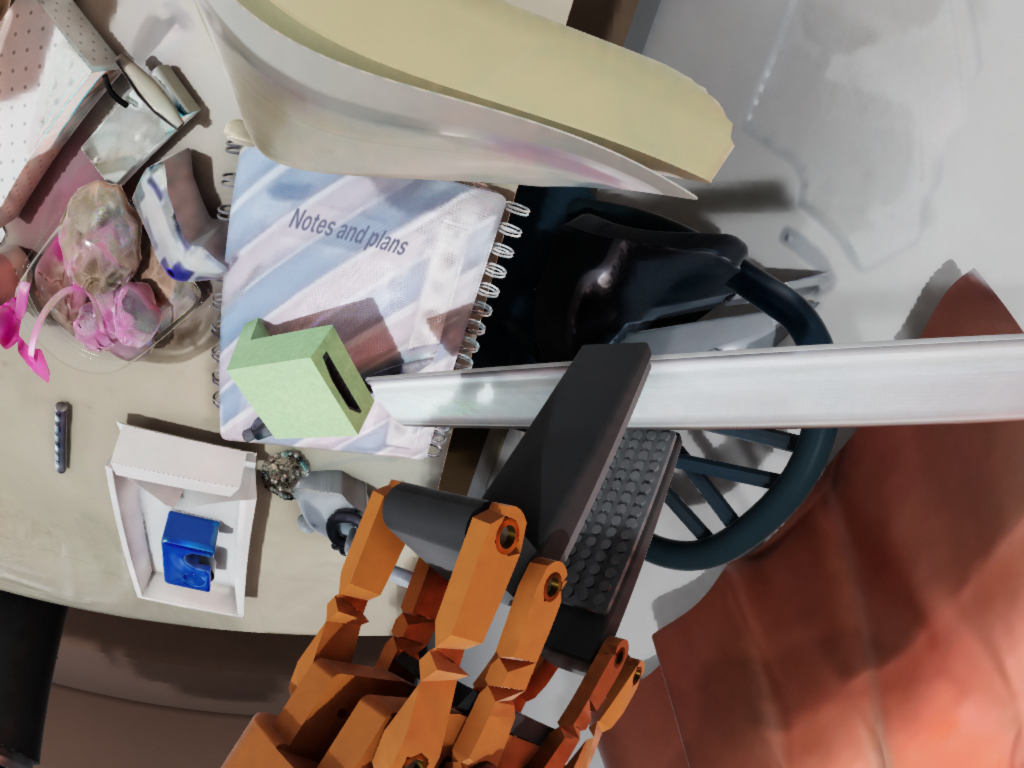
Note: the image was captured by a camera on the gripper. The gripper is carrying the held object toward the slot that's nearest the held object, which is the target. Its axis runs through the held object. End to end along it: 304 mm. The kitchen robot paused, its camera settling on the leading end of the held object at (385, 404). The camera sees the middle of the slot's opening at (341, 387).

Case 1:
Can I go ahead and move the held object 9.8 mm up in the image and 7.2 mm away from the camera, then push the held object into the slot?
No. Tilt the held object's back end 20° away from the camera, pivoting on its leading end. Then make that move, and push it straight in.
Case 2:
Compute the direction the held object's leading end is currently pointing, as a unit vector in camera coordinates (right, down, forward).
[-0.80, 0.04, 0.59]
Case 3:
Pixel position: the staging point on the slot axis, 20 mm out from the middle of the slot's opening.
(375, 383)
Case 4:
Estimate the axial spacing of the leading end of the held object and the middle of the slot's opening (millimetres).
28.5
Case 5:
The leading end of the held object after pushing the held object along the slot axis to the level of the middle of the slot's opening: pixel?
(334, 408)
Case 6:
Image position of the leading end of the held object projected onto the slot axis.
(391, 382)
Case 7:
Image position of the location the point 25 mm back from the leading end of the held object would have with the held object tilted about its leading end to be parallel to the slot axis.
(434, 400)
